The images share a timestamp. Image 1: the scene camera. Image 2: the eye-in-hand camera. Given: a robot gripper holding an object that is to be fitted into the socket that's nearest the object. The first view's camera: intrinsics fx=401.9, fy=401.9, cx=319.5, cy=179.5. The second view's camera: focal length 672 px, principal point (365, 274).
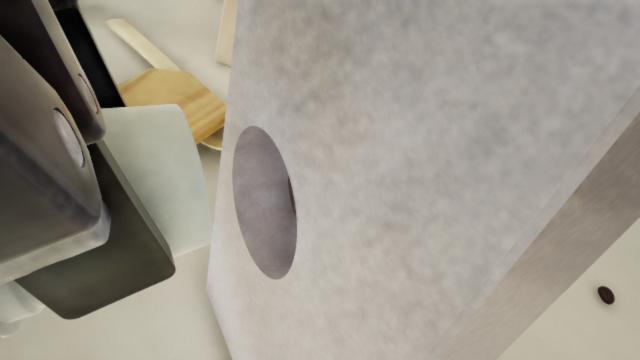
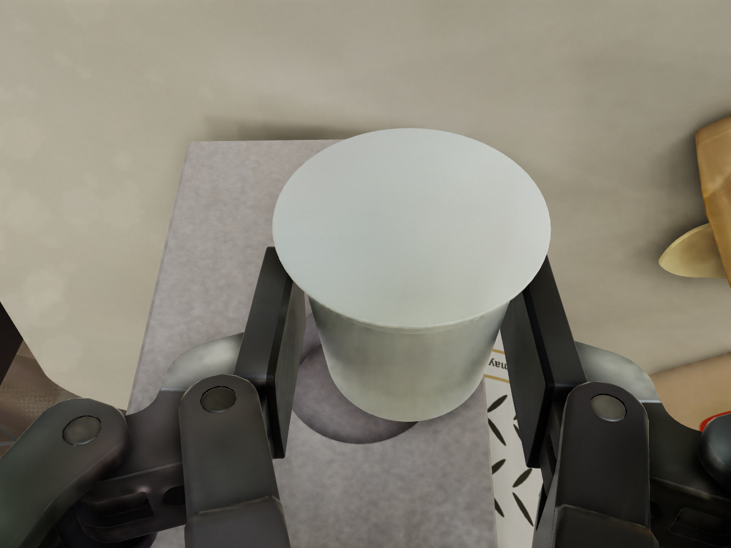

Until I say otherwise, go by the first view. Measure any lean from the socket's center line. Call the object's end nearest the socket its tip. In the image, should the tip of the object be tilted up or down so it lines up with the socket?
down
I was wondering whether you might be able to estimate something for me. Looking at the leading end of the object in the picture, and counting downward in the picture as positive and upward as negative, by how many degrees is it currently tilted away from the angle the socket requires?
-4.7°
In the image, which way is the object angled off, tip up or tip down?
Tip up
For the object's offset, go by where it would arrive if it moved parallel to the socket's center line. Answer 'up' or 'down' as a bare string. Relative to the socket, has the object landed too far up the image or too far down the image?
up
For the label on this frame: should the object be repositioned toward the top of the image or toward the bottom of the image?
Bottom
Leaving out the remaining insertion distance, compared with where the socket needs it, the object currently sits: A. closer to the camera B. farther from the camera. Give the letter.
B
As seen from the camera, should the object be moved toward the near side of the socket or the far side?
near
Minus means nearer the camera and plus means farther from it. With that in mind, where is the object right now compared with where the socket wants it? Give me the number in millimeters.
+5.9 mm
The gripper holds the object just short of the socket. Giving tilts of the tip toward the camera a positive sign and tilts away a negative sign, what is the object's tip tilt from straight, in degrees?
+5.3°
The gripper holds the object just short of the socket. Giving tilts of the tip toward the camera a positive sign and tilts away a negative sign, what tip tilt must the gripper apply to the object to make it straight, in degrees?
-5.3°
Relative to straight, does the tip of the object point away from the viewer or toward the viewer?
toward
